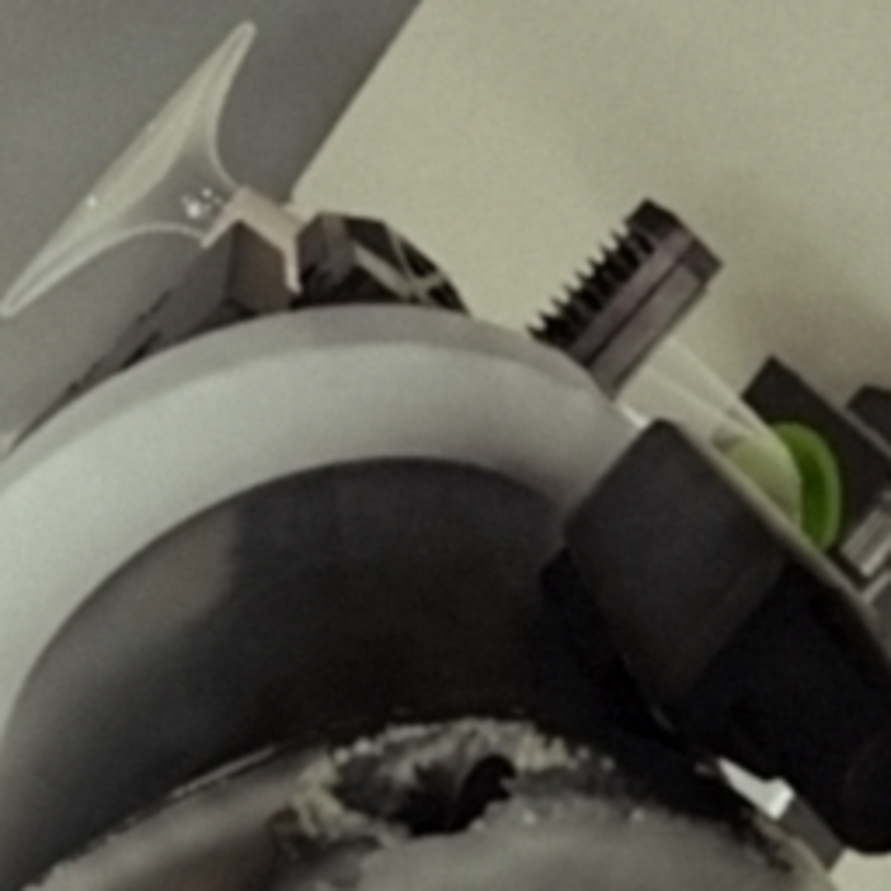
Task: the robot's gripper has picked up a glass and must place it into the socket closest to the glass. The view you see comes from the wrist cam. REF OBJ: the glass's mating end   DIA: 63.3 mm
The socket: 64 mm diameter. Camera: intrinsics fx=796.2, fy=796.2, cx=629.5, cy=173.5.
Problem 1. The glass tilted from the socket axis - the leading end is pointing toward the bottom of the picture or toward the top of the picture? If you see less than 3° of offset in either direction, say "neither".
neither
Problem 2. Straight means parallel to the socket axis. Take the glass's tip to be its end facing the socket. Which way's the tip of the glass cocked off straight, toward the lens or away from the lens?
Away
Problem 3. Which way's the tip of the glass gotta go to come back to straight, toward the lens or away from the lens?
Toward
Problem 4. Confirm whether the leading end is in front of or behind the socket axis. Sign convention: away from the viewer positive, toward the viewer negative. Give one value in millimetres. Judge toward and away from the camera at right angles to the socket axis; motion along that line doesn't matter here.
+1
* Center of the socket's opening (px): (745, 539)
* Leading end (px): (720, 524)
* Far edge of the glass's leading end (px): (666, 489)
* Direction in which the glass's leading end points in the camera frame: [0.70, 0.58, 0.41]
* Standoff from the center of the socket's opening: 9 mm
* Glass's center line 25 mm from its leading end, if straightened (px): (653, 481)
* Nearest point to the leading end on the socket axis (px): (721, 524)
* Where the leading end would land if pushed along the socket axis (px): (743, 539)
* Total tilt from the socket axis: 10°
